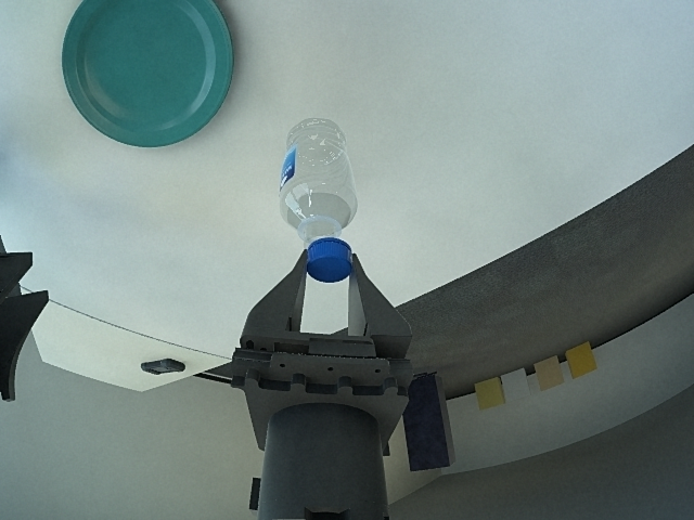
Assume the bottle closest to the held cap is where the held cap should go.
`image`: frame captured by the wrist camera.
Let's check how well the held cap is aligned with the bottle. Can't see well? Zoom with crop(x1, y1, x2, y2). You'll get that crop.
crop(280, 190, 390, 300)
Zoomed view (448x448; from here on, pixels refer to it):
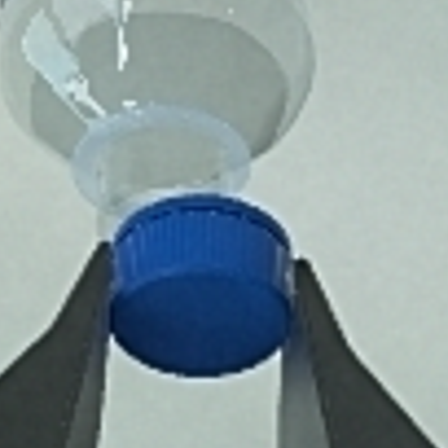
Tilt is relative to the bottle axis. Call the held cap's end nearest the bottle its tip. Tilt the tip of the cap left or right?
Left
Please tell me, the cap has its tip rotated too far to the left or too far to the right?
Too far to the right.
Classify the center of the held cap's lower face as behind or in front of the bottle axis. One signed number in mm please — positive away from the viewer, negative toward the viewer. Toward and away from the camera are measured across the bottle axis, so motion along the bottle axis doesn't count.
-2.6
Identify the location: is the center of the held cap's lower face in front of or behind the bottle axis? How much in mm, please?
In front, 2.6 mm
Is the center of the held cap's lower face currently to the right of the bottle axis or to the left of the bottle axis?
Right
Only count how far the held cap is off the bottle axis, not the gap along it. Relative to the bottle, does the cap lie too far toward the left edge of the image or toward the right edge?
It lies too far toward the right edge.
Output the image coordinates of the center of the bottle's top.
(164, 225)
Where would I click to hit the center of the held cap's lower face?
(201, 255)
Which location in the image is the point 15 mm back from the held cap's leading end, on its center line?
(200, 327)
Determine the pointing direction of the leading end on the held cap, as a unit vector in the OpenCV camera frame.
[-0.03, -0.78, 0.63]
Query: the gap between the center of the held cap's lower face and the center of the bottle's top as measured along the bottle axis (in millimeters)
8.6 mm
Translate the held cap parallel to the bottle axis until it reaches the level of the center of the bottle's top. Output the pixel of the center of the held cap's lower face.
(198, 214)
